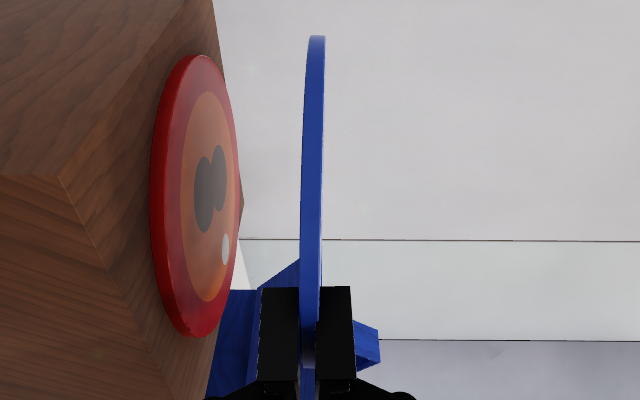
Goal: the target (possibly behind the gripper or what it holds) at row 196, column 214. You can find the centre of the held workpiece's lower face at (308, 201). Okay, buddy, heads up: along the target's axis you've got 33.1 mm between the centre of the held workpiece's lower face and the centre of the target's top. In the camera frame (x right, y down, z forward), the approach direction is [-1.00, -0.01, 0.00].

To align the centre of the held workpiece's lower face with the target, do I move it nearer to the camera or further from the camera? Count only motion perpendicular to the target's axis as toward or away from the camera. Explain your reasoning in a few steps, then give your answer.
Leading end at (308, 201), target at (214, 196)
Gap along the axis ≈ 33.1 mm
Pushed straight on, it lands at (197, 200)
Its miss has a component of 16.7 px nearer to the camera
Scale that way ≈ 0.84 px/mm
Offset = 16.7 / 0.84 = 19.9 mm
=> Further
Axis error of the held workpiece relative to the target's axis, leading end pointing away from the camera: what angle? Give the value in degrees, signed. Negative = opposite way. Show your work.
If it were straight, the held workpiece would be seen about 88° from end-on
It's seen about 88° from end-on
Its tail end leans 88 - 88 = 0°
=> 0
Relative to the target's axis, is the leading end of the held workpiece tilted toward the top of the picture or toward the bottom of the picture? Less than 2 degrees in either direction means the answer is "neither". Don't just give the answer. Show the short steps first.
Leading end at (308, 201)
10 mm back along its center line: (342, 202)
If it were straight, that would be at (342, 201)
The difference has a component of 0.6 px toward the bottom of the picture
At about 3.38 px/mm, that's 0.6 / 3.38 = 0.2 mm
Its tail end leans asin(0.2 / 10) = 1° that way, so its leading end points toward the top of the picture
=> neither
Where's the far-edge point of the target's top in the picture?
(239, 197)
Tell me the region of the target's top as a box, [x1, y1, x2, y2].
[165, 55, 239, 338]
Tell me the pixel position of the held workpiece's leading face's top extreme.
(312, 45)
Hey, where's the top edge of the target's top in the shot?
(214, 61)
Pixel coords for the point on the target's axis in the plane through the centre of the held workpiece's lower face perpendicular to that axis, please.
(310, 197)
